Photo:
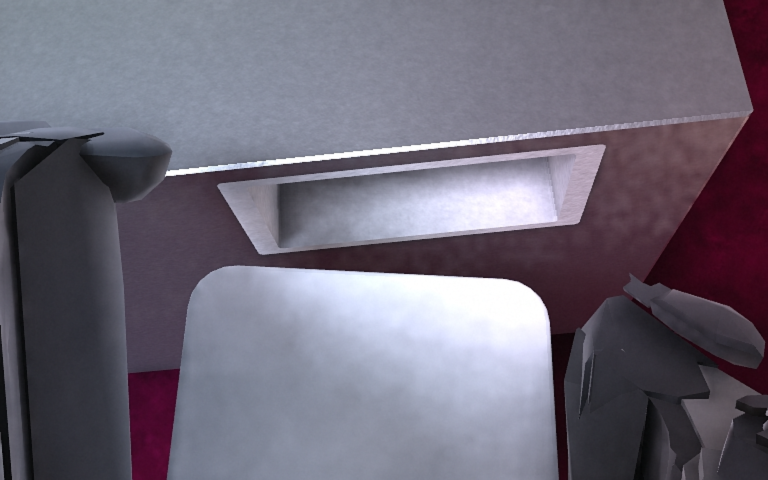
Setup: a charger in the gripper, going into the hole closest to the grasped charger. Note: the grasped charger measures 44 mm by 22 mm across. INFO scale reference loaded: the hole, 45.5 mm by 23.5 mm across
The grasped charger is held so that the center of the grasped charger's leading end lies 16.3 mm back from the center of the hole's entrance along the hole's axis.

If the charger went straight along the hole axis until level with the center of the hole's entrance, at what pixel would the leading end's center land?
[360, 191]
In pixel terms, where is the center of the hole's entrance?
[413, 205]
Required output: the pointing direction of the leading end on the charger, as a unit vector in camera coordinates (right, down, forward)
[0.02, -0.92, 0.39]
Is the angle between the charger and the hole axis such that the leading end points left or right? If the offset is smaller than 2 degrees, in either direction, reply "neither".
right
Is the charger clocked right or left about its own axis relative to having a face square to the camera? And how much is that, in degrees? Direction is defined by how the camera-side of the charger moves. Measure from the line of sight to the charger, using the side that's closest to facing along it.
3 degrees right
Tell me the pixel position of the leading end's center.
[367, 299]
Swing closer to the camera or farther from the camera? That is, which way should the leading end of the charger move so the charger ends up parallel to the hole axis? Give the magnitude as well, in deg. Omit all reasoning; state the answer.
1 degree closer
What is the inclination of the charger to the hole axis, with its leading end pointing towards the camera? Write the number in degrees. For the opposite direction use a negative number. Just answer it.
-1
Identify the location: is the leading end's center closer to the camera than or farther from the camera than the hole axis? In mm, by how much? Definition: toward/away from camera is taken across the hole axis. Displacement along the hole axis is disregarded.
6.5 mm closer
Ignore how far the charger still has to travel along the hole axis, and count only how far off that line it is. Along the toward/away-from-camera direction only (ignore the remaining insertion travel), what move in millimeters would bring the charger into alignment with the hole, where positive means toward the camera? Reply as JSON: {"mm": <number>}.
{"mm": -6.5}
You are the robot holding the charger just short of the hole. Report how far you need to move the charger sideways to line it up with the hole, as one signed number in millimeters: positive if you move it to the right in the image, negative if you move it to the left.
+7.6 mm
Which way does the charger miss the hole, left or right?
left
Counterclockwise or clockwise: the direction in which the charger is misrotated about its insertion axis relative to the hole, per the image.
clockwise
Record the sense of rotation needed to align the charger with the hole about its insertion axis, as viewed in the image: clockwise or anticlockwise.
anticlockwise
